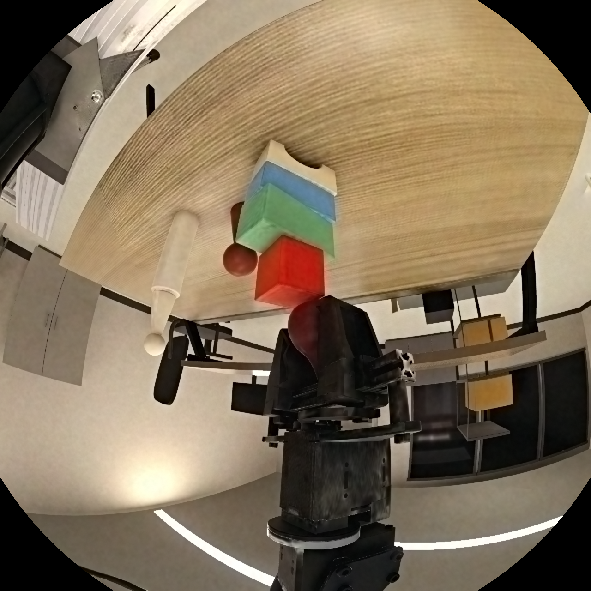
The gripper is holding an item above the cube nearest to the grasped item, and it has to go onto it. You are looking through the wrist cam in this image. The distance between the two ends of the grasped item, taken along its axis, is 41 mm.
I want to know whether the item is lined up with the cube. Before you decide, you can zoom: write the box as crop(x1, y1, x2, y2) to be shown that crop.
crop(220, 190, 440, 410)
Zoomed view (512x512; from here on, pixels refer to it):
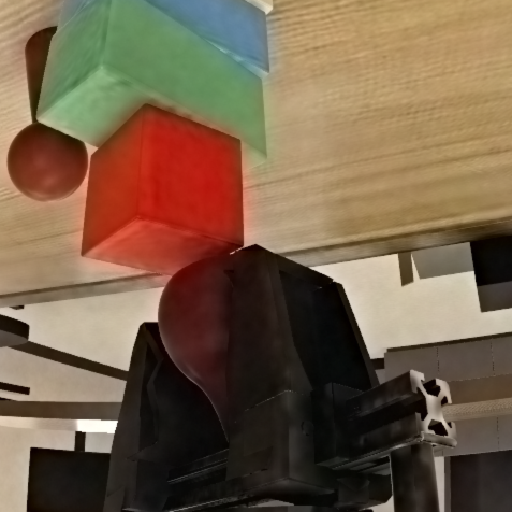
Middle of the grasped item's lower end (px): (222, 283)
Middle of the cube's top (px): (160, 253)
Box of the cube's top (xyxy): [79, 215, 248, 281]
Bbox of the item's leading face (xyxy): [162, 251, 282, 311]
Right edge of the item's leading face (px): (281, 277)
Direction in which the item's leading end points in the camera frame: [-0.11, -0.84, 0.53]
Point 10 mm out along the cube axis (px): (158, 293)
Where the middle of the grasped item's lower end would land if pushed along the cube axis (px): (222, 260)
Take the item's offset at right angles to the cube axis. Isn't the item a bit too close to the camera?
No
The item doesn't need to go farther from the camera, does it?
No, it doesn't.
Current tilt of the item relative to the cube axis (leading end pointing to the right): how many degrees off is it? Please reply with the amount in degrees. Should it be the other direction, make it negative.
-9
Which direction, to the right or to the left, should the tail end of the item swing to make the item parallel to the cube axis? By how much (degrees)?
9° left
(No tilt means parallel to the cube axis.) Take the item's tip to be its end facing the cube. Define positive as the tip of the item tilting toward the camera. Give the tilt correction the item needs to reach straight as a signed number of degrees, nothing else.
10
